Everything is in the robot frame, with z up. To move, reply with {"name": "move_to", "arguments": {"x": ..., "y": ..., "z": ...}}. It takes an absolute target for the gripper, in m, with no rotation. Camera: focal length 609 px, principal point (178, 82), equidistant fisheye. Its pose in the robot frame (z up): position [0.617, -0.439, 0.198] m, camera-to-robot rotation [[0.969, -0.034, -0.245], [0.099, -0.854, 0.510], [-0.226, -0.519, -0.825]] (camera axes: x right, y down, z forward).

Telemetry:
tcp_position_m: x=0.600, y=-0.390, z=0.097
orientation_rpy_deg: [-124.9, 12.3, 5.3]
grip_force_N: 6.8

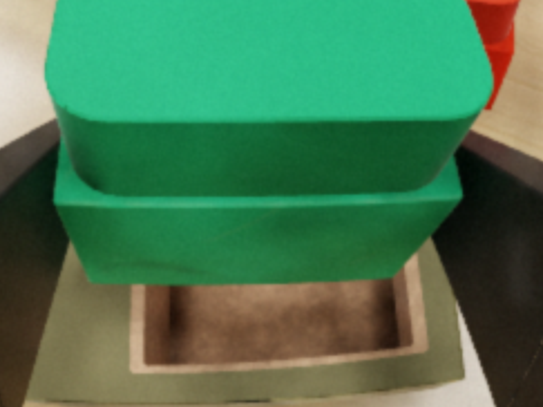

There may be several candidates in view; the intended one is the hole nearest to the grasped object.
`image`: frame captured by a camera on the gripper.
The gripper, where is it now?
x=0.600, y=-0.390, z=0.097
